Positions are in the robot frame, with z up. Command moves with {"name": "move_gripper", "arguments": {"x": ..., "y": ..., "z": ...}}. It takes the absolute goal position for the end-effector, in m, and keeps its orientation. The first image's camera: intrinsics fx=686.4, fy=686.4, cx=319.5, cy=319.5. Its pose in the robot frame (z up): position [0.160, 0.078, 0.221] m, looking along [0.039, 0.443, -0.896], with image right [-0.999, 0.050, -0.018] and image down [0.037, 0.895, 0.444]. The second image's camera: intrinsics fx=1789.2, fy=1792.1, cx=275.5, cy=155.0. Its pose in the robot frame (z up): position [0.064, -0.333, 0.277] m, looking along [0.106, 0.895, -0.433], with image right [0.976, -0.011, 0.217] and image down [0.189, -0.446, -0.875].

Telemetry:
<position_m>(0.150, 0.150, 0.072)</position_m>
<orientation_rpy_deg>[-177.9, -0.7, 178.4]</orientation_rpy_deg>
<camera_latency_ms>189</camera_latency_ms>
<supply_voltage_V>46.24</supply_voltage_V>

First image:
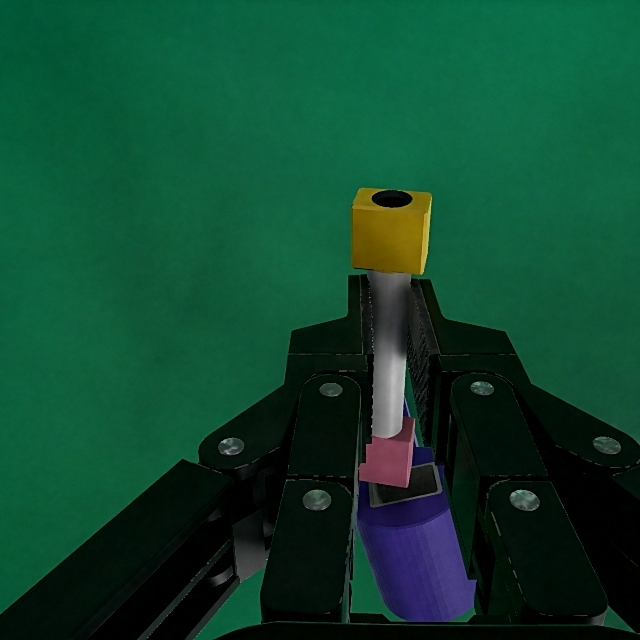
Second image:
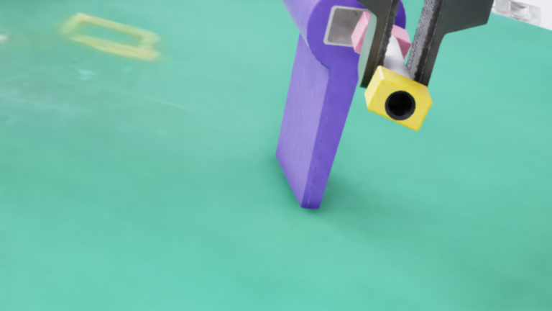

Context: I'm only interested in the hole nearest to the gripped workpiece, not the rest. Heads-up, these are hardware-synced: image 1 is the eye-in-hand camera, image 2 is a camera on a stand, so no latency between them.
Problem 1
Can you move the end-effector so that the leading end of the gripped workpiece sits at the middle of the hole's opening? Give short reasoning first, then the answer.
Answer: Now at (0.150, 0.150, 0.072)
Move by (-0.007, 0.006, -0.002)
x: 0.150 - 0.007 = 0.143
y: 0.150 + 0.006 = 0.156
z: 0.072 - 0.002 = 0.070
=> {"name": "move_gripper", "arguments": {"x": 0.143, "y": 0.156, "z": 0.070}}
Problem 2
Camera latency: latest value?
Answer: 189 ms
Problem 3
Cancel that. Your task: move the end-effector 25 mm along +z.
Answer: {"name": "move_gripper", "arguments": {"x": 0.150, "y": 0.150, "z": 0.097}}
